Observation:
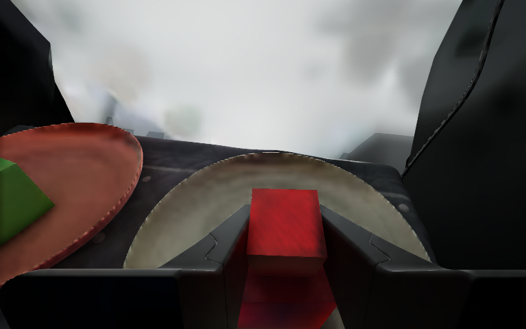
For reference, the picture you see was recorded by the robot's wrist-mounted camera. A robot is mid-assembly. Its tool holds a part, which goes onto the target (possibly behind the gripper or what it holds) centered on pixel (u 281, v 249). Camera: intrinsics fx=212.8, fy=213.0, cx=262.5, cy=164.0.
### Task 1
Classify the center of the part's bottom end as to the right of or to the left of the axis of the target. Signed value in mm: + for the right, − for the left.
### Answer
-0.3
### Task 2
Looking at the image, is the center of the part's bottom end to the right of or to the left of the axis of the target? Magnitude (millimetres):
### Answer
Left, 0.3 mm
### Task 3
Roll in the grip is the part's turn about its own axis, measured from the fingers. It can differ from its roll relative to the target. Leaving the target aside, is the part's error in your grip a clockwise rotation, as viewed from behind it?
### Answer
Yes
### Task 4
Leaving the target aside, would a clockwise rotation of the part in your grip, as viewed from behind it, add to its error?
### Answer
Yes
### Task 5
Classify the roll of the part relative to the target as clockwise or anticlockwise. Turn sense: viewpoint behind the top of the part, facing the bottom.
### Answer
Clockwise
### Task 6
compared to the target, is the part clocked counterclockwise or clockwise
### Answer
clockwise
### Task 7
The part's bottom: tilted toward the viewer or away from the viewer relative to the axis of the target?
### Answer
Away
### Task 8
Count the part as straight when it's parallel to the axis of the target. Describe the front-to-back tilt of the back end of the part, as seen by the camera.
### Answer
Leaning toward the camera
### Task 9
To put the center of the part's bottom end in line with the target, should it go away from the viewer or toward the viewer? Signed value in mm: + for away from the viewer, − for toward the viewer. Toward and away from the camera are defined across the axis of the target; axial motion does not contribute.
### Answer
+0.4
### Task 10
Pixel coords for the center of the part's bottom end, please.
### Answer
(281, 245)
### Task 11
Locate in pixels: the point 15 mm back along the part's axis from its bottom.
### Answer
(283, 233)
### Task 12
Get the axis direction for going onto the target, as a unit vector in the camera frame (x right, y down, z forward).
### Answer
[-0.02, 0.74, 0.67]
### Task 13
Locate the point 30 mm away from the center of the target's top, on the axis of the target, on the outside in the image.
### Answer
(287, 216)
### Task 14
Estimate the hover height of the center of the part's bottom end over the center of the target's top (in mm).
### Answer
4.3 mm
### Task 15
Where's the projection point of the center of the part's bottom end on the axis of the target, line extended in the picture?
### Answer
(282, 245)
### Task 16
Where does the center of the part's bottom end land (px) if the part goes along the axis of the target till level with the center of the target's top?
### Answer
(281, 249)
